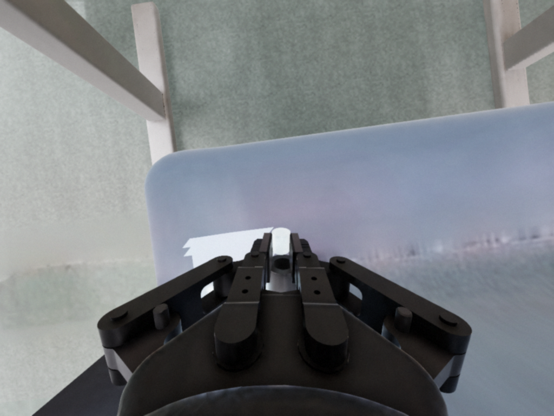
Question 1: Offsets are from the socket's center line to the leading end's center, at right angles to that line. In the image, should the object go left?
No

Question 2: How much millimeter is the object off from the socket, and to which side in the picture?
2 mm to the left

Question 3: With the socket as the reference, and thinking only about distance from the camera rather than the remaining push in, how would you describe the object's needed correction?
Closer to the camera

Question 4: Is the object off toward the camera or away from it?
away

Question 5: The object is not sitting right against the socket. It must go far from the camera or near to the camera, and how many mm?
Near to the camera, by 8 mm.
